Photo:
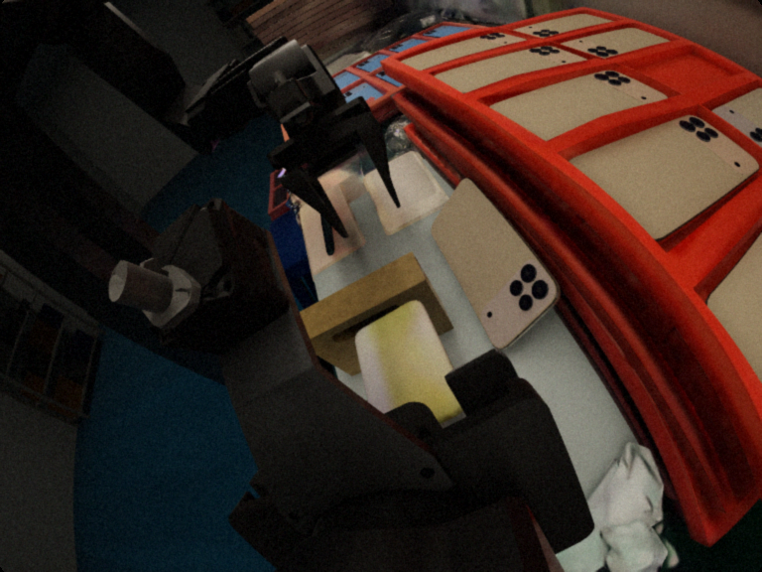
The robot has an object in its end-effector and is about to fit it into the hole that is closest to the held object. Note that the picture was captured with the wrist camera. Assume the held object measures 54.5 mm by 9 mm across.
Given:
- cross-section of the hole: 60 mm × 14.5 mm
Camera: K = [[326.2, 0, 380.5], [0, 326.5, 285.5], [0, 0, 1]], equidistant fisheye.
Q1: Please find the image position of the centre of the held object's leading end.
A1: (386, 317)

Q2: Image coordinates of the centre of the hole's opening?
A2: (366, 324)

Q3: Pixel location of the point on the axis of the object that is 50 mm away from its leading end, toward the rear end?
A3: (405, 371)

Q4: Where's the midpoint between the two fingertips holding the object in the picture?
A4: (415, 402)

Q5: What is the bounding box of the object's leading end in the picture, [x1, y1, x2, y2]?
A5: [359, 299, 415, 333]

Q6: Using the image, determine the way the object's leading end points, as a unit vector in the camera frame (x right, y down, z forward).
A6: [-0.21, -0.58, 0.79]

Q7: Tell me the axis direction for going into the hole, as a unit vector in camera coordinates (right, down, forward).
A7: [-0.25, -0.73, 0.63]

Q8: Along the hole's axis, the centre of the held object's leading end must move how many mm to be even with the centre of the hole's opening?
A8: 12.1 mm

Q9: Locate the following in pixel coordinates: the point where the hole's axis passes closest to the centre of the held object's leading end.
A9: (369, 337)

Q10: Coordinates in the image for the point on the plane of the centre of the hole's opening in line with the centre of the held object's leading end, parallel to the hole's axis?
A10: (382, 304)

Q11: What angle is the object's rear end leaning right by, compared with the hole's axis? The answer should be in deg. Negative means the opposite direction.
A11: -1

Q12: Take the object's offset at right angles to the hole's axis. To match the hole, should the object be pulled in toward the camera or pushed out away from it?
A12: Pushed out

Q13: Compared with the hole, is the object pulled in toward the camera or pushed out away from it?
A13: Pulled in

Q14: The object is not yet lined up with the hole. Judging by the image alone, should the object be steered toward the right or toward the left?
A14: Toward the left

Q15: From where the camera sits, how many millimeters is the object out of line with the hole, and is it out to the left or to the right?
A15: 16.2 mm, to the right

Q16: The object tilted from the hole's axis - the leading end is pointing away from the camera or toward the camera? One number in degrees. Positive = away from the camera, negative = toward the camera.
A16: +12
